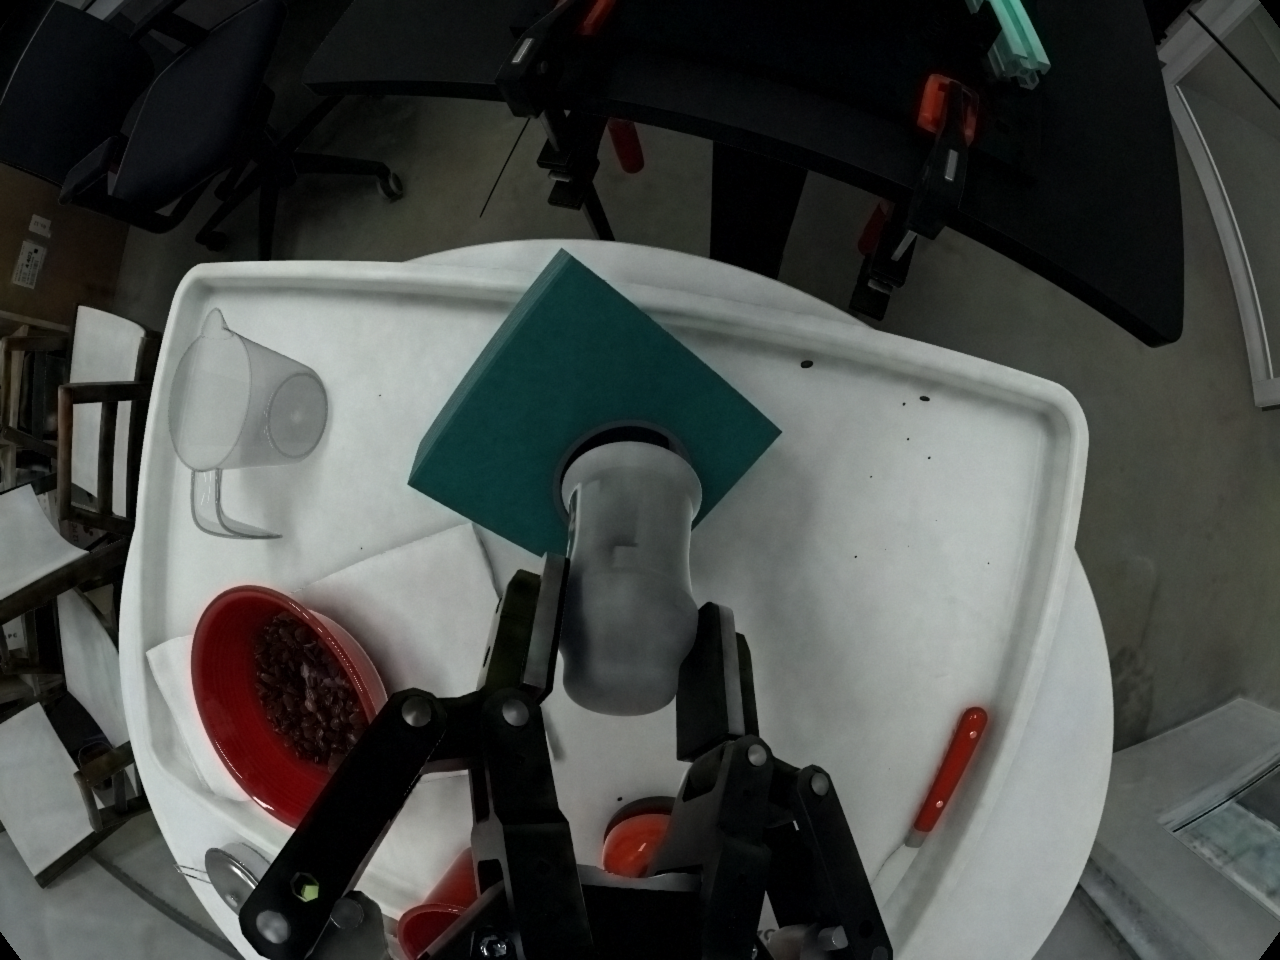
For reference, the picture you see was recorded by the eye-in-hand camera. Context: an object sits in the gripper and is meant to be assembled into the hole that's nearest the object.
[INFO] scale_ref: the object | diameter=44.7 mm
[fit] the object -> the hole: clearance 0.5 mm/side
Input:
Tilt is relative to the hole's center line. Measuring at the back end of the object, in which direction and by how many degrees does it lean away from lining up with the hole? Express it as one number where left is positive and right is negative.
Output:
+19°
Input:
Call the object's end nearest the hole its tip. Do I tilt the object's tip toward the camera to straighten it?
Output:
No.
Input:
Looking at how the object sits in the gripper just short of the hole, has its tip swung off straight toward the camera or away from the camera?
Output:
Its tip has swung 9° toward the camera.
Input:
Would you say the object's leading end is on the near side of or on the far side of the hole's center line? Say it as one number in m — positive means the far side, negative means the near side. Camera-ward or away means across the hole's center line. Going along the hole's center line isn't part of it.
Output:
-0.0059
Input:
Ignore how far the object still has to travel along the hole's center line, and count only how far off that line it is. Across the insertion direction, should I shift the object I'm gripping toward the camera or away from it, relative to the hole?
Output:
I should shift it away from the camera.
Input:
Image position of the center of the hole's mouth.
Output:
[624, 486]
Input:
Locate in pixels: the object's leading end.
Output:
[631, 493]
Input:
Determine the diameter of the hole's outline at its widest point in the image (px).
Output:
130 px
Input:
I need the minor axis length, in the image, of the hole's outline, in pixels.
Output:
110 px
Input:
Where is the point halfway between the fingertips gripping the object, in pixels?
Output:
[627, 595]
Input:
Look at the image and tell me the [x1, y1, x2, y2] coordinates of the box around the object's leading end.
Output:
[562, 440, 701, 537]
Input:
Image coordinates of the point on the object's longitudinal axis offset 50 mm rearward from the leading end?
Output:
[623, 629]
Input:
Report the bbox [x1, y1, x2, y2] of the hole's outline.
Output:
[559, 426, 686, 539]
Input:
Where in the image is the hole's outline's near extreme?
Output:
[601, 431]
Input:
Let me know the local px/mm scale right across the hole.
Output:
2.9
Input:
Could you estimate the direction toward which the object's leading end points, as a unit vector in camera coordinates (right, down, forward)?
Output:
[0.03, -0.70, 0.72]
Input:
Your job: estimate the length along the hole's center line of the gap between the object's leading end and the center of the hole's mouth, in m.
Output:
0.0151 m
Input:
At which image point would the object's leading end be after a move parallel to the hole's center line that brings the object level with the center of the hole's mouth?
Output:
[622, 471]
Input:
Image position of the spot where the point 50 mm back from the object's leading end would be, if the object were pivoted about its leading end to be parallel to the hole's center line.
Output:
[675, 595]
